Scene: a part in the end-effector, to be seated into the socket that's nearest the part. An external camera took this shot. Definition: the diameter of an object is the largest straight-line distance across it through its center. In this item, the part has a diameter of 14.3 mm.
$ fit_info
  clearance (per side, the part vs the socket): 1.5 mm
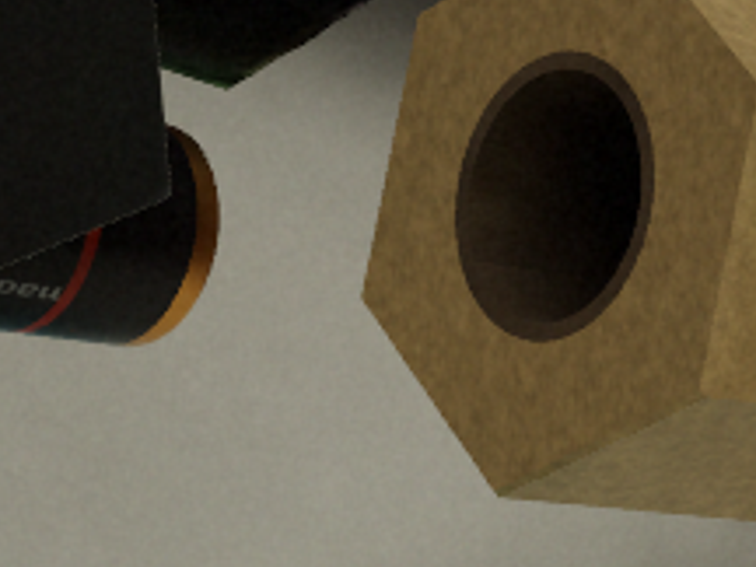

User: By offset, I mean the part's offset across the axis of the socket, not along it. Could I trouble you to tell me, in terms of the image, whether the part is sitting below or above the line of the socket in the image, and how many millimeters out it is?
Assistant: Below, 6.4 mm
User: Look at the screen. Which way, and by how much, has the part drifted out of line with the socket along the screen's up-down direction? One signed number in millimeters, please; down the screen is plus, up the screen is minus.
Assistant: +6.4 mm
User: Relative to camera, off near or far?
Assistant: Far
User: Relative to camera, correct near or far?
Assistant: Near
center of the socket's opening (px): (552, 195)
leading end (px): (156, 236)
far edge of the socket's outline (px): (468, 184)
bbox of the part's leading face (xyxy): [87, 124, 227, 348]
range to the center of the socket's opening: 31.0 cm
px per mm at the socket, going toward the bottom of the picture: 14.9
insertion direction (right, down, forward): [0.68, 0.18, 0.71]
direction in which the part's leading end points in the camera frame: [0.68, 0.19, 0.71]
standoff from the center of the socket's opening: 30.1 mm
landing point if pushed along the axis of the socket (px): (510, 285)
